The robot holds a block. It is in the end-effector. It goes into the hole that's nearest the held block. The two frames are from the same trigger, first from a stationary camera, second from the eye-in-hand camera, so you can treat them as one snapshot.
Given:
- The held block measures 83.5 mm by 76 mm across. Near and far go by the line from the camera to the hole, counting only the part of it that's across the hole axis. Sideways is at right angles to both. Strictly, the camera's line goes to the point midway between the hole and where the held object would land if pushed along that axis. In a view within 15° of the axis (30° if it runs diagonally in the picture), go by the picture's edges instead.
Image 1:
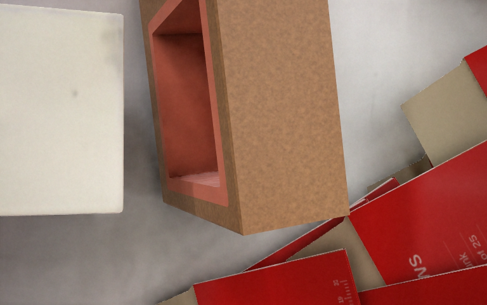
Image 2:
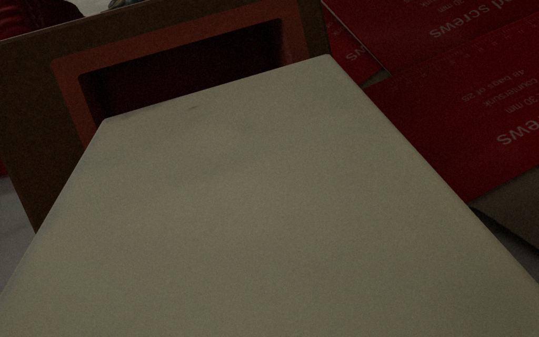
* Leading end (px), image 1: (117, 121)
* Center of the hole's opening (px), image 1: (180, 98)
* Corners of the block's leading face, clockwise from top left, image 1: (124, 13), (123, 213), (112, 198), (113, 57)
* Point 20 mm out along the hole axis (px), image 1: (136, 101)
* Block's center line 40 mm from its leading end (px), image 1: (23, 119)
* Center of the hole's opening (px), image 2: (214, 152)
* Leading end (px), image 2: (251, 196)
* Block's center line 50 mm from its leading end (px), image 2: (262, 281)
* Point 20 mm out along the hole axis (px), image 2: (219, 167)
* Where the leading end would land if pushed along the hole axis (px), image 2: (239, 172)
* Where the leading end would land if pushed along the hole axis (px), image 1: (176, 116)
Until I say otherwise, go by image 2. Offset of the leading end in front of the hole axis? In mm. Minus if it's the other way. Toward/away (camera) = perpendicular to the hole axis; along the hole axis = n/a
-12
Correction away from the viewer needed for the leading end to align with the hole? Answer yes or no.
No
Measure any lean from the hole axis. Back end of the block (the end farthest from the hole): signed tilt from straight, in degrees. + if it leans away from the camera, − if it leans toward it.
4°
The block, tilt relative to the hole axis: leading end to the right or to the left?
Right
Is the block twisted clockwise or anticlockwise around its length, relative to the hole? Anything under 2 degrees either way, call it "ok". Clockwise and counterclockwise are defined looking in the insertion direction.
ok
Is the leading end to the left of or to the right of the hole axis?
Right
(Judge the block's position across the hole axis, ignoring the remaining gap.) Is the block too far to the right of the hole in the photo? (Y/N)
Y
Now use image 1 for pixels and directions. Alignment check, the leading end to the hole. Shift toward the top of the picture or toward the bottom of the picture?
Up
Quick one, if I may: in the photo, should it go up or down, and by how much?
Up, 8 mm
